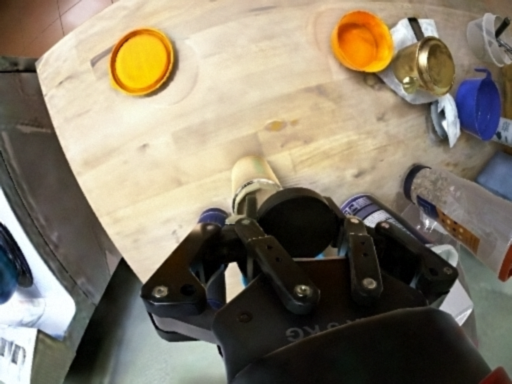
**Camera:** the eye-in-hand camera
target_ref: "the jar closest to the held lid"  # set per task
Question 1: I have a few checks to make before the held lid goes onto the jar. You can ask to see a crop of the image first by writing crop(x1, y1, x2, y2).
crop(180, 140, 360, 320)
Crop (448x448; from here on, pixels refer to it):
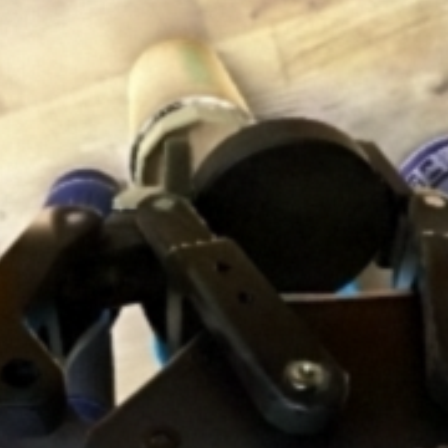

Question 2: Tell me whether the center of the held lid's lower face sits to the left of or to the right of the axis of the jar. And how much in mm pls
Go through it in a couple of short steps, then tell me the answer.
Leading end at (282, 205), jar at (203, 179)
Gap along the axis ≈ 38.3 mm
Pushed straight on, it lands at (254, 144)
Its miss has a component of 58.9 px to the right
Scale that way ≈ 3.12 px/mm
Offset = 58.9 / 3.12 = 18.9 mm
So: right, 18.9 mm

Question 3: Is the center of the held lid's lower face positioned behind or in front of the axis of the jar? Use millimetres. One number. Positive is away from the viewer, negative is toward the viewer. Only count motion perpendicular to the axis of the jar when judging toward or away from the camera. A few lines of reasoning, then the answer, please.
Leading end at (282, 205), jar at (203, 179)
Gap along the axis ≈ 38.3 mm
Pushed straight on, it lands at (254, 144)
Its miss has a component of 15.9 px toward the viewer
Scale that way ≈ 2.76 px/mm
Offset = 15.9 / 2.76 = 5.8 mm
So: -5.8

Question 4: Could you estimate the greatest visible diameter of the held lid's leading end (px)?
192 px

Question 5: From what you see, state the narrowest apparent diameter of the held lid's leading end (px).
161 px

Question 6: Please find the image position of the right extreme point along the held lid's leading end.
(374, 175)

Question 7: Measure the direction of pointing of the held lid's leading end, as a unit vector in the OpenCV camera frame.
[-0.02, -0.40, 0.92]

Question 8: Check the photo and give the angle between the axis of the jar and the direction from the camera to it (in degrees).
29 degrees

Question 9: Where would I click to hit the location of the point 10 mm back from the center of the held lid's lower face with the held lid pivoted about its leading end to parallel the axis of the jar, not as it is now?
(292, 226)

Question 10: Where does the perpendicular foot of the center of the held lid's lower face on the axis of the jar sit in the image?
(221, 246)
